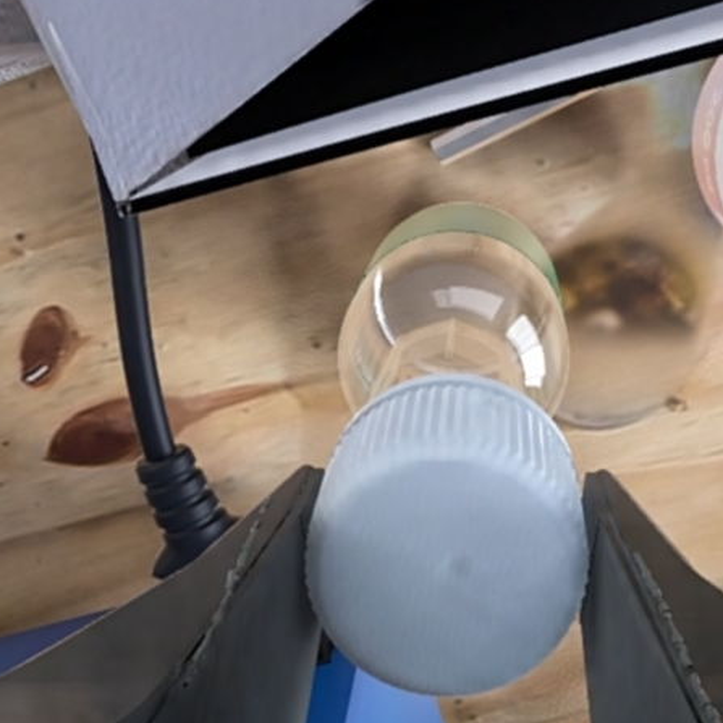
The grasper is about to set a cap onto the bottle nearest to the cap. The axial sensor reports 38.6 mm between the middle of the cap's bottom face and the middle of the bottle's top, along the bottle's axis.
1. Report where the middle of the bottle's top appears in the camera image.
[443, 430]
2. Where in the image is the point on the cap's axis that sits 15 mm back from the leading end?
[448, 543]
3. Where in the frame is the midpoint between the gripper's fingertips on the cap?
[452, 457]
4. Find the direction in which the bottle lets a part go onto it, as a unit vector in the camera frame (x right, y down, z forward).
[0.00, -0.26, 0.97]
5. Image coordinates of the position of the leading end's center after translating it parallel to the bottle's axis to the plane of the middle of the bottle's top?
[459, 396]
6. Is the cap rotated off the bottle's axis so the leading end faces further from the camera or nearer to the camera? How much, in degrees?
nearer, 0.2°
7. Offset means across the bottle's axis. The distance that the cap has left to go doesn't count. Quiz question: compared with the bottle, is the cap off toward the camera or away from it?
Toward it
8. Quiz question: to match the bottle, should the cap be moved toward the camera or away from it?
Away from it
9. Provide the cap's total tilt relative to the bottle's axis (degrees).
0.2°
